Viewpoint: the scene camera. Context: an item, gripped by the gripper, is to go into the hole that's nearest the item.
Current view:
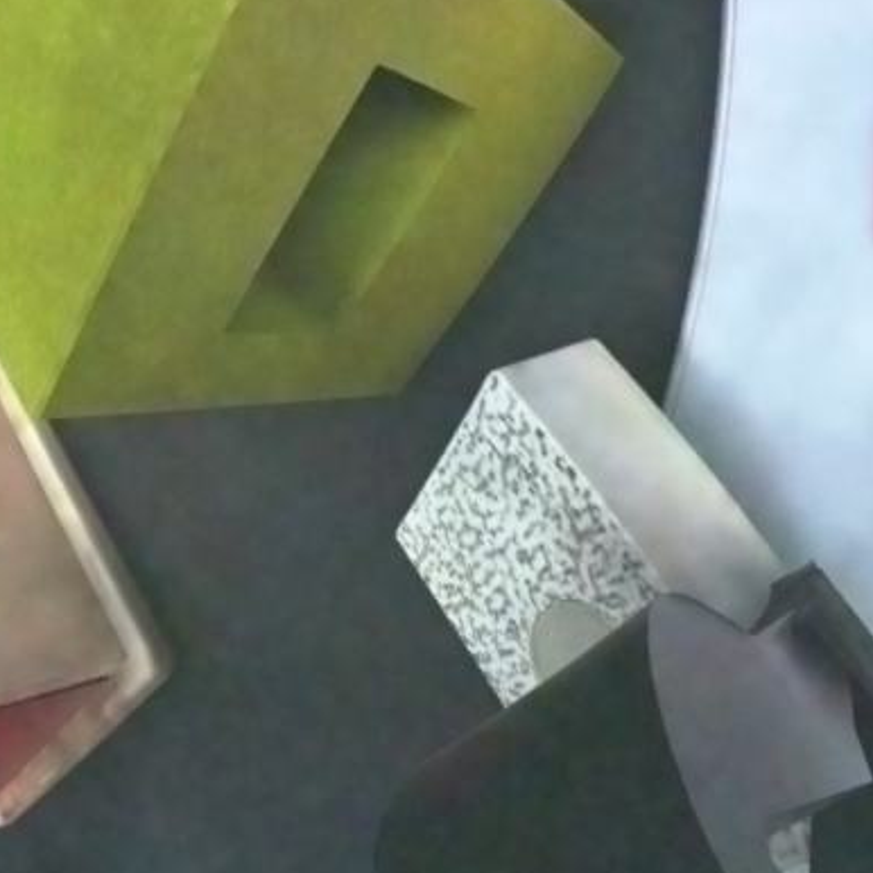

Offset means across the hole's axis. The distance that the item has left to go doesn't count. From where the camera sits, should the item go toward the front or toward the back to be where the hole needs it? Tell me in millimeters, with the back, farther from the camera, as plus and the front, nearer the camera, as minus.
-29 mm

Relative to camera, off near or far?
Far

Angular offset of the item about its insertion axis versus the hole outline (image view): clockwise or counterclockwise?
counterclockwise

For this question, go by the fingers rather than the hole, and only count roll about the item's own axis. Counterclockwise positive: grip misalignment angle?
+10°

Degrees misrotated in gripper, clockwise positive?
-10°

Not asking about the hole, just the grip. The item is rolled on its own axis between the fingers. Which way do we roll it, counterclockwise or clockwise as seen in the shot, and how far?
Clockwise, 10°

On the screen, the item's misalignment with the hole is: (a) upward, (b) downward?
(b) downward

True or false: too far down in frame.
True

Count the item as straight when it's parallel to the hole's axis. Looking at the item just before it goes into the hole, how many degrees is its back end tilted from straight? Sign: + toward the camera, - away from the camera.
+4°
